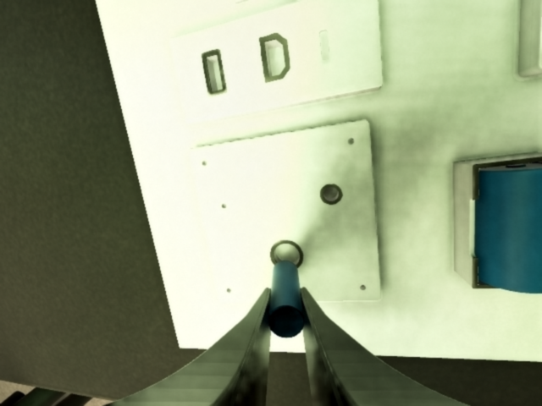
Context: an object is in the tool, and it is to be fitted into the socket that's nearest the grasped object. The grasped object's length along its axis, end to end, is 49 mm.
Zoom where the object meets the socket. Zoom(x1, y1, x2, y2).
zoom(230, 210, 350, 330)
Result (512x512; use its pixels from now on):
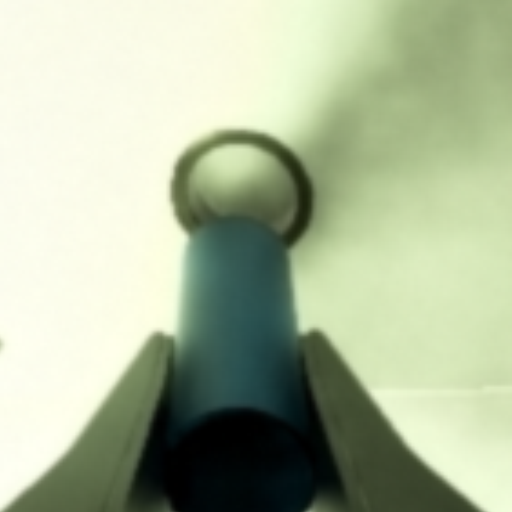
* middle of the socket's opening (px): (241,197)
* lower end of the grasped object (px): (235,264)
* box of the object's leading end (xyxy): [181, 213, 290, 314]
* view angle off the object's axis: 26°
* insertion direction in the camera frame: [0.20, -0.21, 0.96]
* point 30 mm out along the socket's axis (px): (207,296)
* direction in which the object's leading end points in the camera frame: [0.05, -0.18, 0.98]
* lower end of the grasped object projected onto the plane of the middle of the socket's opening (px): (241,244)
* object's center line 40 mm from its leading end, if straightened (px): (182,433)
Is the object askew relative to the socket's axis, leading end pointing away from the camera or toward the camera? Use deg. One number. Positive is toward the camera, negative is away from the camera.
-4
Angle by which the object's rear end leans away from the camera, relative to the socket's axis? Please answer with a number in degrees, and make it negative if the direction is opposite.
-4
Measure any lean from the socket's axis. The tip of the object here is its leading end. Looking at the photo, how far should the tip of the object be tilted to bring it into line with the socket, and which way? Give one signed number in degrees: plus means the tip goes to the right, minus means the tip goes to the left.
8°
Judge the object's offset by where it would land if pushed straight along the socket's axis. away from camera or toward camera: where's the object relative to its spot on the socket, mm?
away from camera, 7.5 mm
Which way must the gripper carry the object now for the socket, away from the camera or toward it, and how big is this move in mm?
Toward the camera, 7.5 mm.
